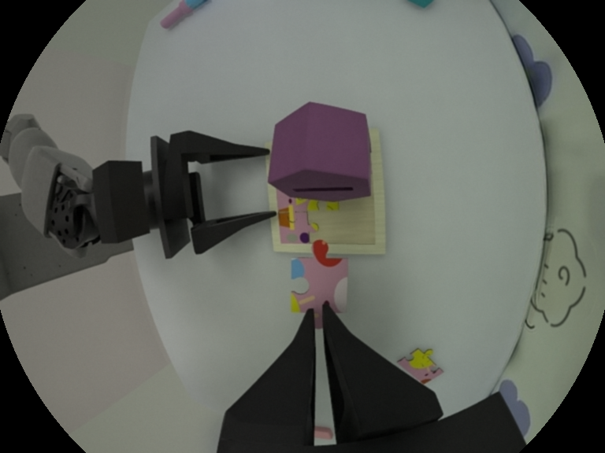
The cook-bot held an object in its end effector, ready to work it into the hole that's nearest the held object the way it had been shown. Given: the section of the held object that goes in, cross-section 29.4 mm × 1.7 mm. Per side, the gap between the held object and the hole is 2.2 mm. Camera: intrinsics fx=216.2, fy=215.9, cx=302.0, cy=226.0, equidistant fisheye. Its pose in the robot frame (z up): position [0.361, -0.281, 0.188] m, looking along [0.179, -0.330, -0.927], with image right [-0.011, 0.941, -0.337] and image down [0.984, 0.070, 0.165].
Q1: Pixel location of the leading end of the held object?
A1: (319, 239)
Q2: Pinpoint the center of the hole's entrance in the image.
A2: (322, 189)
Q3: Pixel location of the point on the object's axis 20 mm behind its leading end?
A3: (319, 277)
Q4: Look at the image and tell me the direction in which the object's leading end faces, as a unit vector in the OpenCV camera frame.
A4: [0.00, -1.00, 0.07]
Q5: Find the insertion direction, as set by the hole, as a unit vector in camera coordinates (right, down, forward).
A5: [0.07, -0.99, 0.12]
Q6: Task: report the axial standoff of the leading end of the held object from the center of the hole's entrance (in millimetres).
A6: 27.8
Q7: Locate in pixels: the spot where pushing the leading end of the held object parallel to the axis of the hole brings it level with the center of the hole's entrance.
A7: (322, 187)
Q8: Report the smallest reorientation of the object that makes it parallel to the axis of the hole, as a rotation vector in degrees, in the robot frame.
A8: [1, -4, -3]
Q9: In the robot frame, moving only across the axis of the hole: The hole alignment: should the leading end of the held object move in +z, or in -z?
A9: -z
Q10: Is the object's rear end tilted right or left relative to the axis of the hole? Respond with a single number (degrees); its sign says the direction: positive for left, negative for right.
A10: -4
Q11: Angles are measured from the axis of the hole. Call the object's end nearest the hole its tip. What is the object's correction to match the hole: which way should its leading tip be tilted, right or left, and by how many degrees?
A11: Right, 4 degrees
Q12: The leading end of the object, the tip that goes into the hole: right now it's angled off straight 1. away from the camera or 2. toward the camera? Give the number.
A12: 2
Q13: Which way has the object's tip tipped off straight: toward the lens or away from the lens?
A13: Toward the lens, by 3°.
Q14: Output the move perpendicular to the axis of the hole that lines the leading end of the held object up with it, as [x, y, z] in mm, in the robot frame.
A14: [0.9, -0.8, -2.9]
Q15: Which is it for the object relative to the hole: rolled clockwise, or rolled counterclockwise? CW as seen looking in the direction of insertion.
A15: clockwise
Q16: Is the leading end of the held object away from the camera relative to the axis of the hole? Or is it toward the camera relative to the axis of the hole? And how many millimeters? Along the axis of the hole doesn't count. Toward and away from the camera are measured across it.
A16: 3.1 mm toward
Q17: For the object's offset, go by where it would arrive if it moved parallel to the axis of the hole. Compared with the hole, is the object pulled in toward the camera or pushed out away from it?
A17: Pulled in
